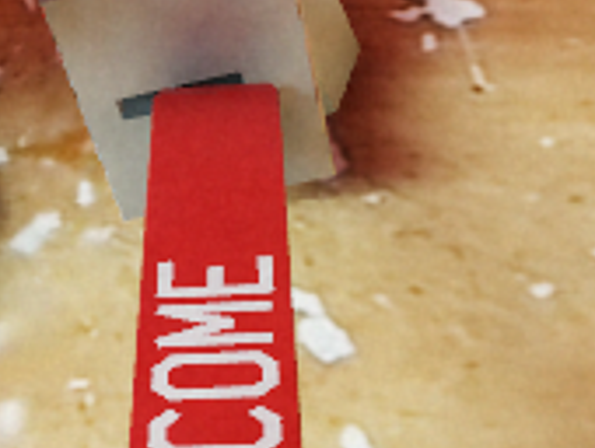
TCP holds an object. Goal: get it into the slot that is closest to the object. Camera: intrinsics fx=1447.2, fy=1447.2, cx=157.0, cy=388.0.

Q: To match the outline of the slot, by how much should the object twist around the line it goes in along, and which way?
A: Anticlockwise, 9°.
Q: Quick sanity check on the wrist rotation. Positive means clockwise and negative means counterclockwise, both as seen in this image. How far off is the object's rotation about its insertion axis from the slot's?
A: 9°
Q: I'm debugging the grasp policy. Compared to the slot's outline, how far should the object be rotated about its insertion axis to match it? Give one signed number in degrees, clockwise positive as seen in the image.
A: -9°
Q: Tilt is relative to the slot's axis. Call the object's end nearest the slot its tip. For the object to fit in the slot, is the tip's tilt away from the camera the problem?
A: Yes
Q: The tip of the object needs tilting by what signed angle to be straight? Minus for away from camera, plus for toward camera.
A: +12°
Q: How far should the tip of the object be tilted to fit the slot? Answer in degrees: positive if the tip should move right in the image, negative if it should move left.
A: -4°
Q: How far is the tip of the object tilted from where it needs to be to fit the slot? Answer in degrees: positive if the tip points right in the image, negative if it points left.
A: +4°
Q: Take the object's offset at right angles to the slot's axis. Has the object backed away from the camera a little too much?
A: No
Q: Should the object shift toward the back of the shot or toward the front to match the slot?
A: Toward the back
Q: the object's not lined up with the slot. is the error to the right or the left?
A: to the right
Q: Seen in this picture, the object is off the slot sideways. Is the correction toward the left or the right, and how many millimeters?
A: Toward the left, 5.2 mm
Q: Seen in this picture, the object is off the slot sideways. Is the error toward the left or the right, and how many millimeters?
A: Toward the right, 5.2 mm
